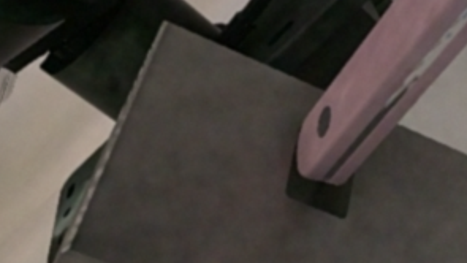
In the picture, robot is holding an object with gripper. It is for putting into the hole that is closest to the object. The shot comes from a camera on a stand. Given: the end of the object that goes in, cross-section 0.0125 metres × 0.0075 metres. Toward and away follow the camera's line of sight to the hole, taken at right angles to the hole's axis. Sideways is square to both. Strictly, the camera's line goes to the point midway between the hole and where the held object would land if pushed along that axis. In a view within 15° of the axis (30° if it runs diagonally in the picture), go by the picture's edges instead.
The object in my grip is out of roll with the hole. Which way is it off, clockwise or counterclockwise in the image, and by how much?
Counterclockwise, by 12°.
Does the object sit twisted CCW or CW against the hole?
It sits twisted 12° CCW.
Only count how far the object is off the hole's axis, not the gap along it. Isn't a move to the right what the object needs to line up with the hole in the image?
Yes
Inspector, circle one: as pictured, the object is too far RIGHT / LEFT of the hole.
Left
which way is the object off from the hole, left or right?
left
